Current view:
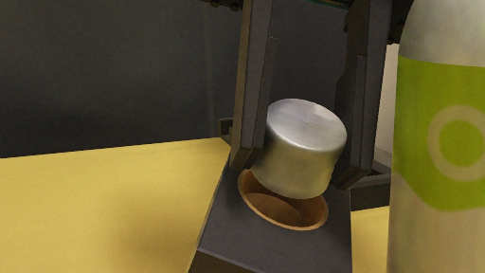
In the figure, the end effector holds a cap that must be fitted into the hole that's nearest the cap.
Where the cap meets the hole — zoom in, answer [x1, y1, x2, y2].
[190, 90, 370, 270]
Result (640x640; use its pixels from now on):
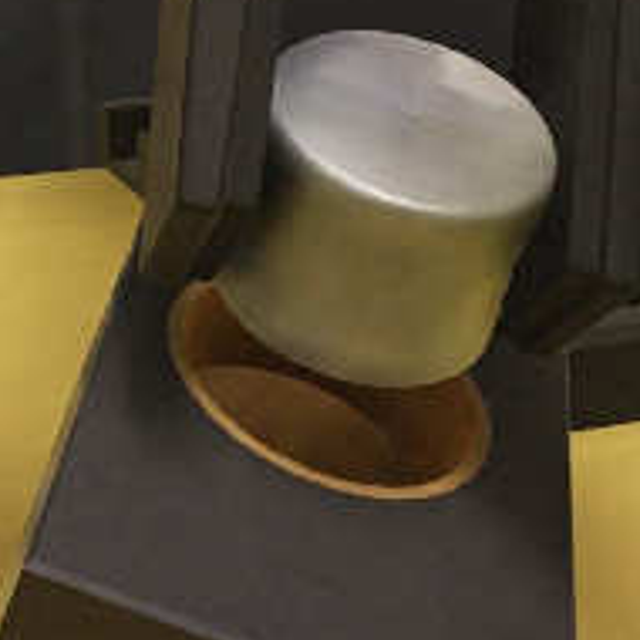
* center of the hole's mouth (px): (330, 374)
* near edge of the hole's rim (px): (290, 461)
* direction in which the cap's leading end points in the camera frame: [-0.22, 0.78, 0.58]
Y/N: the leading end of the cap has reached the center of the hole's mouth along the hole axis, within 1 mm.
no
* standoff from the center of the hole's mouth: 11 mm
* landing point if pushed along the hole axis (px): (308, 376)
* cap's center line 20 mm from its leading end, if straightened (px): (426, 129)
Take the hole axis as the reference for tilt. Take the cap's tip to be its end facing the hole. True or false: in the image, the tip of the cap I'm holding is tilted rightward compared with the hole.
True
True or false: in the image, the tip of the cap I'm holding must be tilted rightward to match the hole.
False
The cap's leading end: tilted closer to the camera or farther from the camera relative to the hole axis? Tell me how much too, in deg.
farther, 6°
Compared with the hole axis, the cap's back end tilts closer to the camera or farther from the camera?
closer
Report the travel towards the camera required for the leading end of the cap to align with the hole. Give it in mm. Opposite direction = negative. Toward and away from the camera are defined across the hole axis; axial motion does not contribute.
-2
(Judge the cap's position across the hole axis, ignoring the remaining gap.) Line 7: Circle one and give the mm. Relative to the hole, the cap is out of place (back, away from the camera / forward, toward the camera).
Forward, toward the camera, 2 mm
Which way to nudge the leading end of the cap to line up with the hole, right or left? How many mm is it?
right, 2 mm
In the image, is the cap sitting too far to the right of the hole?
No
